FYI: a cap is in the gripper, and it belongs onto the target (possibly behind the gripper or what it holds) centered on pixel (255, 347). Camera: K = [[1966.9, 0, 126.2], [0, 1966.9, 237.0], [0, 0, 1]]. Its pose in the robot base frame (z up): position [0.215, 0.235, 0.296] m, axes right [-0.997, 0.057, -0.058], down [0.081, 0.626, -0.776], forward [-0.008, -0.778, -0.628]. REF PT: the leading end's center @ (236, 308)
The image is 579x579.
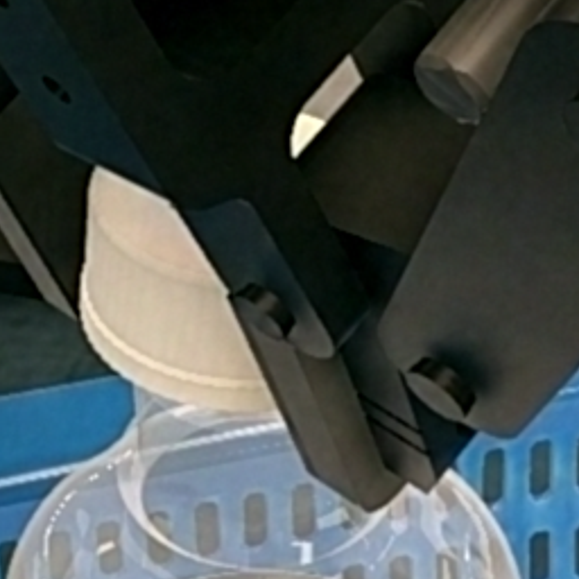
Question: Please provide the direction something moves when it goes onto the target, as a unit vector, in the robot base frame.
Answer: [0.00, 0.00, -1.00]
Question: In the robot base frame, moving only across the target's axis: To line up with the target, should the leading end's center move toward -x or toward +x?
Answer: -x
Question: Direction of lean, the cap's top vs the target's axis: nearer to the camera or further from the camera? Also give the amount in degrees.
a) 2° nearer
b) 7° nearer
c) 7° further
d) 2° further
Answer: d
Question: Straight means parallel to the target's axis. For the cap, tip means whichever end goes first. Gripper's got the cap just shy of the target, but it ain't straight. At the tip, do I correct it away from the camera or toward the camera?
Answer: Away
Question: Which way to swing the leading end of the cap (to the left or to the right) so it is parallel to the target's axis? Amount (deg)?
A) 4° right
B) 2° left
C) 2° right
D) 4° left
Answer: A
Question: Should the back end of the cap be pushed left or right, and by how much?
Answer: Left, 4°
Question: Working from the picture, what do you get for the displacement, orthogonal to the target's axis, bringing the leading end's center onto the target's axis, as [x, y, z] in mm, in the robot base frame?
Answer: [-1.9, -1.7, 0.0]
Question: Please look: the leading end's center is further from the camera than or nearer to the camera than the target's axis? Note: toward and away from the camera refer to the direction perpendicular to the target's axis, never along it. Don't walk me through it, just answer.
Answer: Nearer
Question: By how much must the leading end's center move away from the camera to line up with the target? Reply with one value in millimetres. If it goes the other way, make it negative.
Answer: 1.8
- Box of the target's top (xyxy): [132, 268, 379, 435]
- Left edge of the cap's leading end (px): (80, 303)
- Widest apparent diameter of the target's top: 247 px
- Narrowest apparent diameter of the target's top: 167 px
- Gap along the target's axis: 6.9 mm
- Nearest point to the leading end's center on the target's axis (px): (254, 296)
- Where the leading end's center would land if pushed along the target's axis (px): (238, 360)
